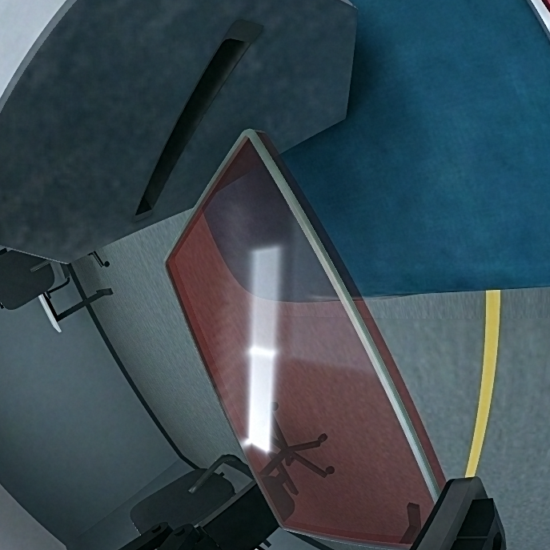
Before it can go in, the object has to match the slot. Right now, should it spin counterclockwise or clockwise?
counterclockwise

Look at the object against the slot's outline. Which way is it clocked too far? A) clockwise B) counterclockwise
A

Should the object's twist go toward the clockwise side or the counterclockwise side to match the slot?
counterclockwise

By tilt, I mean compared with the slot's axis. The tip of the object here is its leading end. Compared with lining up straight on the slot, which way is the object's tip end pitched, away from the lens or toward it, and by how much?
Away from the lens, 14°

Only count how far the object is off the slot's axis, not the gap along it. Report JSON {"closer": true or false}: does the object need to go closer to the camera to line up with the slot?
{"closer": true}

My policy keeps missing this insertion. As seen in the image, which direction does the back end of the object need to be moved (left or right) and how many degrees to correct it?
Right, 8 degrees
